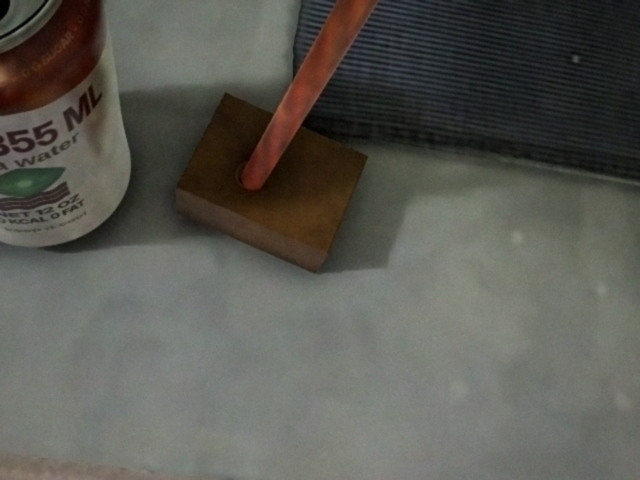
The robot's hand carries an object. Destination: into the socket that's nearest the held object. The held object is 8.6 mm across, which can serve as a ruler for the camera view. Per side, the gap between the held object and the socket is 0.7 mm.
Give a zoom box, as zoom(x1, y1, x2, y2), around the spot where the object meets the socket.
zoom(210, 130, 310, 230)
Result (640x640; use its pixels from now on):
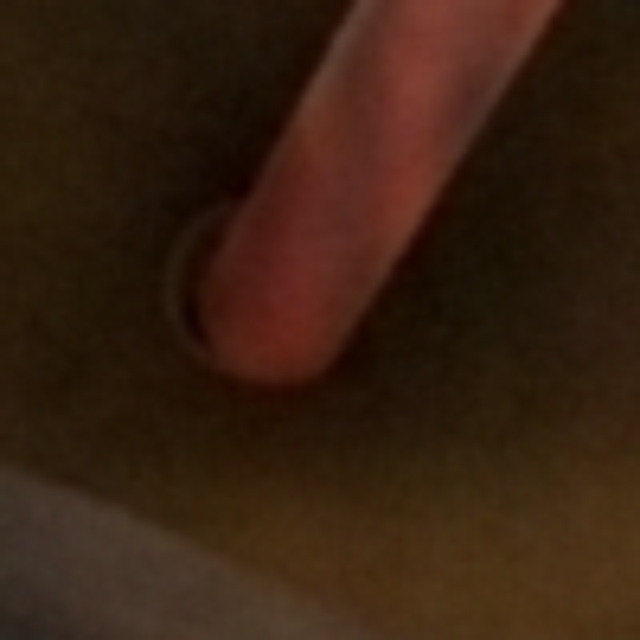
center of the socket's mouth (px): x=262, y=289
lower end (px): x=268, y=319
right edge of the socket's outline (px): x=348, y=309
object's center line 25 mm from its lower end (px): x=393, y=107
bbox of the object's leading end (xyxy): [195, 251, 341, 387]
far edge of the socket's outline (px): x=280, y=211
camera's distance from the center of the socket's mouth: 25.4 cm
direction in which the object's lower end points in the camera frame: [-0.35, 0.36, 0.86]
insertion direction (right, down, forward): [-0.18, 0.30, 0.93]
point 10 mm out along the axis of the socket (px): x=278, y=218
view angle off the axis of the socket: 24°
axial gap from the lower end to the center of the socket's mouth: 1.8 mm
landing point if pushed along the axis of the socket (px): x=266, y=331
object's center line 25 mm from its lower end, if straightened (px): x=312, y=131
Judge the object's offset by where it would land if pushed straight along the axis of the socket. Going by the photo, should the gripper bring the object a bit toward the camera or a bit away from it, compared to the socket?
A bit away from the camera, 2.5 mm.
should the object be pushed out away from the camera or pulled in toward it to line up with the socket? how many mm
pushed out away from the camera, 2.5 mm
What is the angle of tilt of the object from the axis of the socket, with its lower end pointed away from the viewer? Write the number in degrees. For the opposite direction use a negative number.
-6
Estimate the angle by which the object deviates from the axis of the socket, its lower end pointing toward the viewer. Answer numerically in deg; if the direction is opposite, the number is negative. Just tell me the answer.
6
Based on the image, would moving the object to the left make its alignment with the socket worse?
No
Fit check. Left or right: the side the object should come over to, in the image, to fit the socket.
Left
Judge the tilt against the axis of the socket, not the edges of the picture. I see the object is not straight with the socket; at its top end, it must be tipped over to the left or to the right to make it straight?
It must be tipped to the left.
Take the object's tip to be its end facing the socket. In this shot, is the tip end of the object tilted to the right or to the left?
It's tilted to the left.
